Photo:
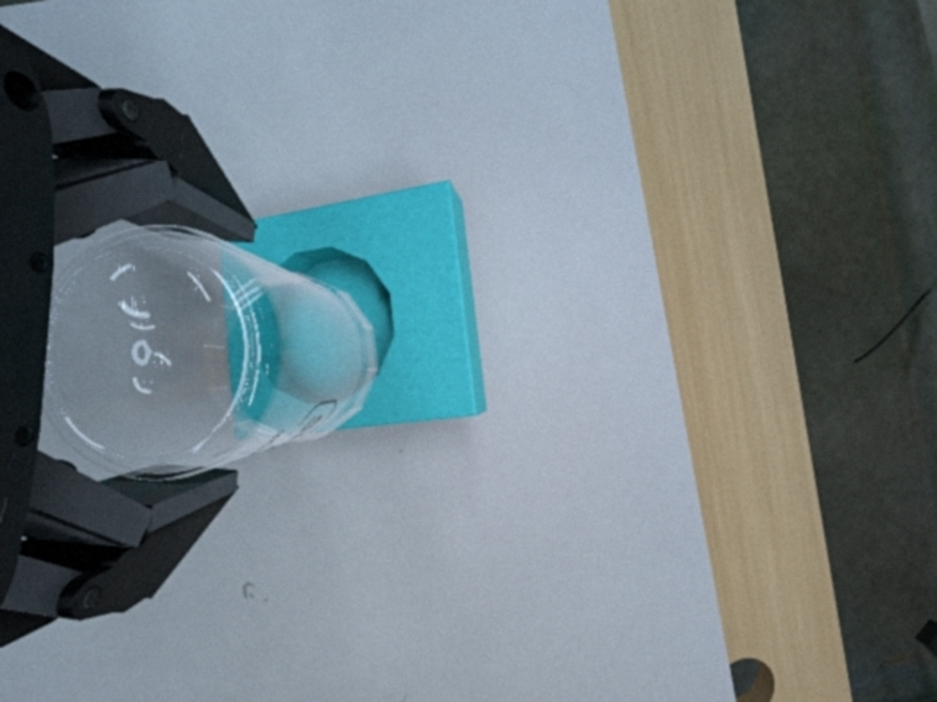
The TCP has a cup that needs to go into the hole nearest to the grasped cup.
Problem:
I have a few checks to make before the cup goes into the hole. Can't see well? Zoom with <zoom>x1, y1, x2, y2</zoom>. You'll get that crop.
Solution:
<zoom>0, 0, 520, 520</zoom>
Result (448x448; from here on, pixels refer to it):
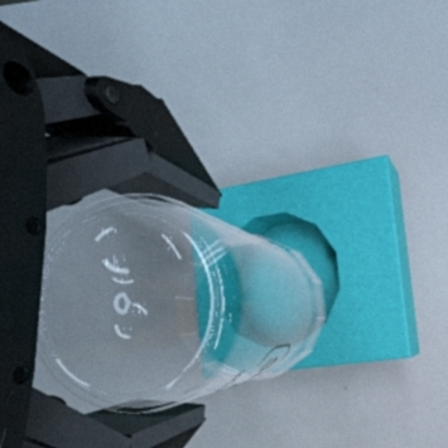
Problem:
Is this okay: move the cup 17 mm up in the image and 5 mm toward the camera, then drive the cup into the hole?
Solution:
No. Tilt the cup's back end 8 degrees away from the camera, pivoting on its leading end. Then make that move, and push it straight in.
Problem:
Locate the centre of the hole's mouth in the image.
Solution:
(275, 279)
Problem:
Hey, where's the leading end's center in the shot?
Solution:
(258, 308)
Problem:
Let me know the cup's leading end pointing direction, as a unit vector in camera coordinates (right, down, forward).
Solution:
[0.07, 0.04, 1.00]
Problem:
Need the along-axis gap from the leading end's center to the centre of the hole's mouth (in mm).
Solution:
6 mm
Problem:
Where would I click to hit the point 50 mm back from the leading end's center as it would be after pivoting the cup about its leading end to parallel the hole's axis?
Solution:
(194, 305)
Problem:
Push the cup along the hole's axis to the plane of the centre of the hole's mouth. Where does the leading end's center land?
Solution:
(264, 308)
